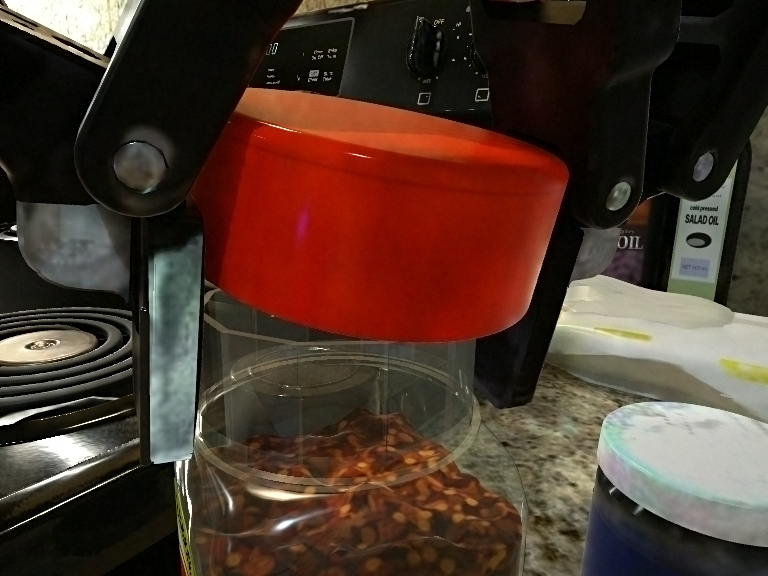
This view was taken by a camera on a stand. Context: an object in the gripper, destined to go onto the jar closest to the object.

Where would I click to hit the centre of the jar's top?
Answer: [337, 299]
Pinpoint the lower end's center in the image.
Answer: [363, 257]
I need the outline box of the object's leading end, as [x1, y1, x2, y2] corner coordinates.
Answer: [186, 204, 529, 344]
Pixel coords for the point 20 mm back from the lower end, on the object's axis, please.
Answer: [385, 137]
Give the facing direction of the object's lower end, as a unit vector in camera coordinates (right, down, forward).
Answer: [-0.18, 0.90, 0.39]
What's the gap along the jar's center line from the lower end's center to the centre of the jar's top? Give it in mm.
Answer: 9.0 mm
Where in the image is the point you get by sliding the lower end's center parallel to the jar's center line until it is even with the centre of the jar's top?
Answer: [363, 308]
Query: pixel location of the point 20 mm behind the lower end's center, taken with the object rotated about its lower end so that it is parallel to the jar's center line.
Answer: [365, 133]
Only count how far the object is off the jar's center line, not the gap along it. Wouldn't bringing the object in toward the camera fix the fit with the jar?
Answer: No
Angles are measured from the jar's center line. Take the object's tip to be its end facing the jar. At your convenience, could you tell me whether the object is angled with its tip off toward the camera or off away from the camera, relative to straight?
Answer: Away
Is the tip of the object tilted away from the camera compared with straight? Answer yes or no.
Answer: yes
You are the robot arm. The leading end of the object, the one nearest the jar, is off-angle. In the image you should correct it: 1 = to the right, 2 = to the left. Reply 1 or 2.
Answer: 1
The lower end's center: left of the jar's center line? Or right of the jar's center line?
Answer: right
